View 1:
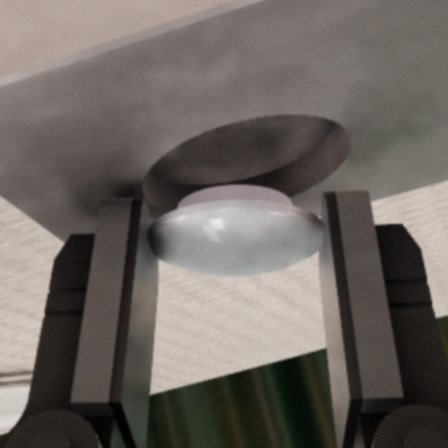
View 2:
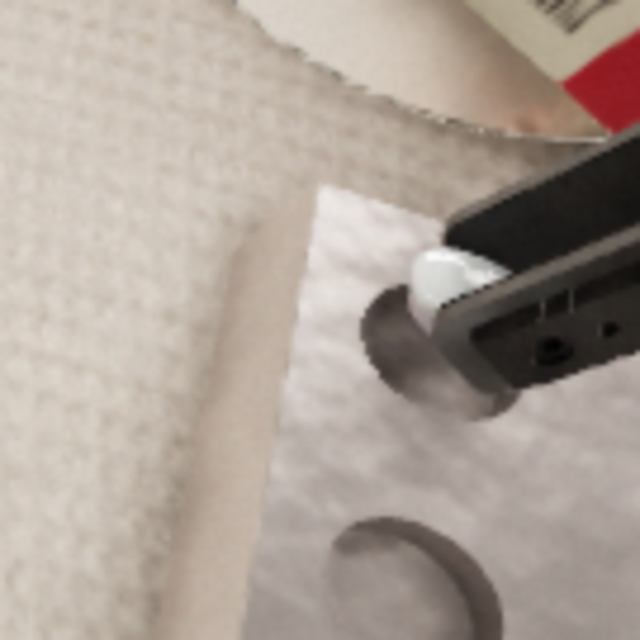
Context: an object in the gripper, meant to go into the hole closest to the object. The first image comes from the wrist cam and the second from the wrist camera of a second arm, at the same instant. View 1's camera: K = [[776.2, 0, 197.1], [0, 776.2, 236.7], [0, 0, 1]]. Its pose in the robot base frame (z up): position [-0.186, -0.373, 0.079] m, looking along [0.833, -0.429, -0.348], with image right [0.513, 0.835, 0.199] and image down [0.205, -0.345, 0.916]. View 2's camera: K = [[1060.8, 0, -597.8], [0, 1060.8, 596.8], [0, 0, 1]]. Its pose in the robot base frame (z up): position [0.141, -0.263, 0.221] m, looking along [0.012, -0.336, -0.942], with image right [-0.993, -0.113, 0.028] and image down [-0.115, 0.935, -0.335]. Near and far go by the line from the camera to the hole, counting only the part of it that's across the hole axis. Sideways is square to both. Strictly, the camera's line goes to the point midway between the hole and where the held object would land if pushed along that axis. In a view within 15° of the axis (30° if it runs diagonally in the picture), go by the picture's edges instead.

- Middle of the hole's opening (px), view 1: [247, 170]
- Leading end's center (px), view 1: [234, 208]
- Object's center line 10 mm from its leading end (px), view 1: [236, 265]
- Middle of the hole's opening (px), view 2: [442, 350]
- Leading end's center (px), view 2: [451, 319]
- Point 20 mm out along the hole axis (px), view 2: [537, 295]
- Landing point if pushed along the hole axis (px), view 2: [431, 332]
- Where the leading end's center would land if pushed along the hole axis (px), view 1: [228, 183]
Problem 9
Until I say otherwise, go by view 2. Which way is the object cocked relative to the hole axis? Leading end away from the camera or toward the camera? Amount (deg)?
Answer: Toward, 10 degrees
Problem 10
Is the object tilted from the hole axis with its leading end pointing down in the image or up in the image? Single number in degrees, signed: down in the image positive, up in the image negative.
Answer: +4
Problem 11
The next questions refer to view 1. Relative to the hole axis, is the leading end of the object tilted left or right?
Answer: Right
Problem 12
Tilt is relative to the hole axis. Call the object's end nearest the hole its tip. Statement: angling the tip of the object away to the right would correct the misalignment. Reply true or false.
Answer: false
